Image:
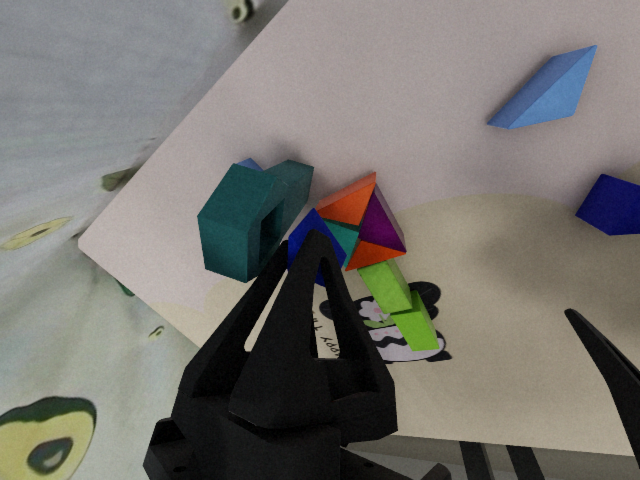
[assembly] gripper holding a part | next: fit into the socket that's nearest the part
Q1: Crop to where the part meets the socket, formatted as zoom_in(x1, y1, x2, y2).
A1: zoom_in(240, 160, 390, 310)
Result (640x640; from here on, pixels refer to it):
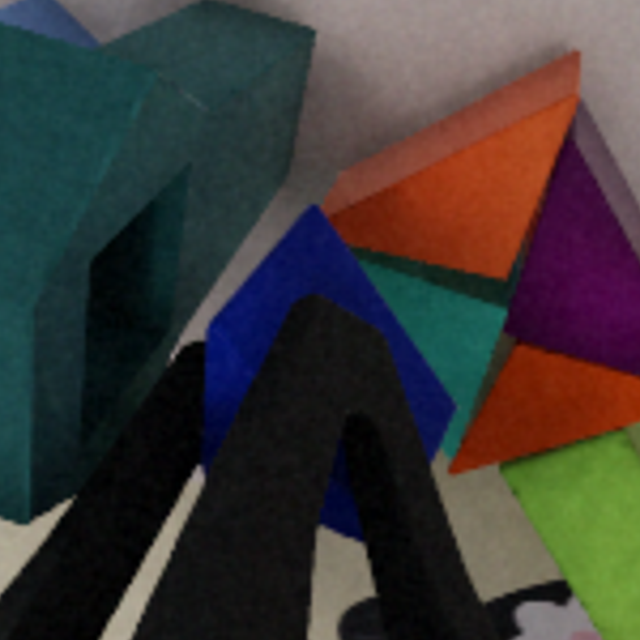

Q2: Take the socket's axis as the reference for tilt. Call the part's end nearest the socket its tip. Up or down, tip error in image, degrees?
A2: Up 3°

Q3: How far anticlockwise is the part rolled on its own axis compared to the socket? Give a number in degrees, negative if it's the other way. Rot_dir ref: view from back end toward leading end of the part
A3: 8

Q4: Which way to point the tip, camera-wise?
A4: Toward the camera.

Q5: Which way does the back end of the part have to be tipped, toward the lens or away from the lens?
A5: Away from the lens

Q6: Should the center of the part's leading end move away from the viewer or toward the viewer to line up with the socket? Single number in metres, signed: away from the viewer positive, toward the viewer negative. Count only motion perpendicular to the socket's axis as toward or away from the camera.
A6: -0.0023

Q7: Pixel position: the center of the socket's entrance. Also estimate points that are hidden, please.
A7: (137, 301)

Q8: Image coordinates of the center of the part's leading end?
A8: (255, 337)

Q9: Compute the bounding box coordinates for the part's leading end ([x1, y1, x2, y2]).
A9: [199, 199, 310, 476]

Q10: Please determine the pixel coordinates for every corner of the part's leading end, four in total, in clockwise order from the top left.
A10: (310, 199), (291, 347), (199, 476), (204, 323)

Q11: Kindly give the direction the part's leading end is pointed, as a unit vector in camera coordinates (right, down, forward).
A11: [-0.91, -0.35, 0.21]

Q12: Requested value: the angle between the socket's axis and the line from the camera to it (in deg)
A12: 73

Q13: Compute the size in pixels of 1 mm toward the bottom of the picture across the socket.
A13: 7.6

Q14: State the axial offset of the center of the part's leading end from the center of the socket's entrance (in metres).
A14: 0.0159

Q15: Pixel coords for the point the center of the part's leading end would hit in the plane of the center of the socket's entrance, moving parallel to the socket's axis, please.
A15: (142, 300)

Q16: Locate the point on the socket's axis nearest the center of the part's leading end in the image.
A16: (251, 338)

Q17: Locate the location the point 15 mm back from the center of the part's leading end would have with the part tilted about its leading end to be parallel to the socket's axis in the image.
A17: (363, 372)
